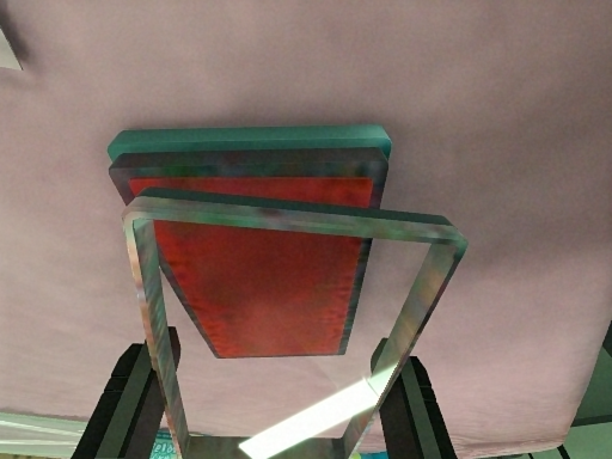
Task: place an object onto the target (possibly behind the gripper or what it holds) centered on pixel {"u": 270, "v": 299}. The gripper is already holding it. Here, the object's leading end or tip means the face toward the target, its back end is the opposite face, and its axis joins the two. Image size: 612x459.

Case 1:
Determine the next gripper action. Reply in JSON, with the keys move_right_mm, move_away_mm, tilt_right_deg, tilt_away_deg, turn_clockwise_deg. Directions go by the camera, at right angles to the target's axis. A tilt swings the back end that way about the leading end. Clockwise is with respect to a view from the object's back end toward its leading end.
{"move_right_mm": -4.2, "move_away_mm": -6.0, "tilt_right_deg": 0, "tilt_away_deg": 12, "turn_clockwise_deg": -8}
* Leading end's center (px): (279,360)
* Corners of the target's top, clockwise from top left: (100,166), (397,163), (344,357), (212,361)
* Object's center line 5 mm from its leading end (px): (279,374)
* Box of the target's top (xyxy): [100, 163, 397, 361]
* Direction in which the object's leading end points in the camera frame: [-0.06, -0.54, 0.84]
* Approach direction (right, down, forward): [-0.04, -0.71, 0.71]
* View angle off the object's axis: 57.5 deg
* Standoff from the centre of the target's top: 21 mm
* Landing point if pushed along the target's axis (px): (280,307)
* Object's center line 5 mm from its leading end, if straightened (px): (279,375)
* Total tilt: 12.1 deg
